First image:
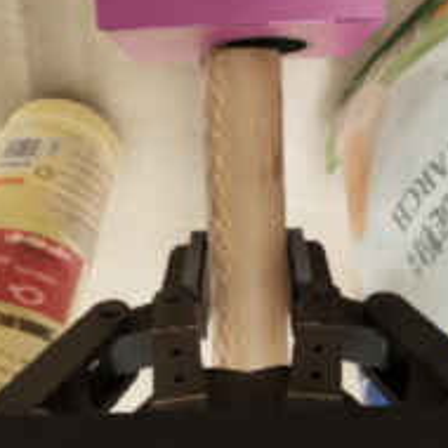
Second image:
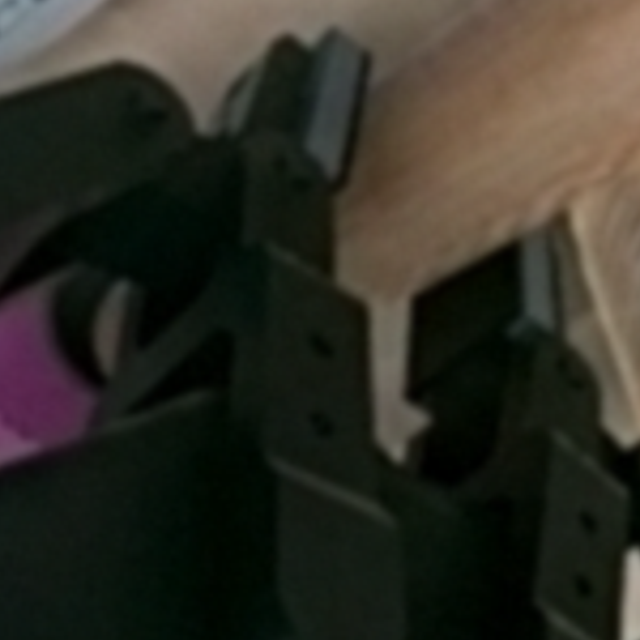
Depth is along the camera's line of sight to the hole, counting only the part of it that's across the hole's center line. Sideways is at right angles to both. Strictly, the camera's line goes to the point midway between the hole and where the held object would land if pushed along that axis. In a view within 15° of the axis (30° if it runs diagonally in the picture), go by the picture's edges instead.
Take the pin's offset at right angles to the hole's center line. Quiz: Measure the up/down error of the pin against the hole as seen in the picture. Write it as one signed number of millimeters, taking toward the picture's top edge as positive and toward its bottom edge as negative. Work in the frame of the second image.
-7 mm
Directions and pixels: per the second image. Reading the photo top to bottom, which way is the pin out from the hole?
Toward the bottom
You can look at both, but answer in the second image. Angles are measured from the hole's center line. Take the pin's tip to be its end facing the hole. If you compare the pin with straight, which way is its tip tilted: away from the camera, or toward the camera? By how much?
Toward the camera, 4 degrees
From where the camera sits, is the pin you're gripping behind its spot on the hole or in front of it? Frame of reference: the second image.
Behind
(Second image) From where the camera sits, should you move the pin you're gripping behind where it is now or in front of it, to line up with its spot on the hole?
In front
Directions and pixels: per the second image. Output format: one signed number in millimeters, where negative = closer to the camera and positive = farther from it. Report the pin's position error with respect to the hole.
3
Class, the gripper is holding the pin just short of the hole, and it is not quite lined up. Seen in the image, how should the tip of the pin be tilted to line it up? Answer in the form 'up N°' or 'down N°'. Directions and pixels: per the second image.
up 2°
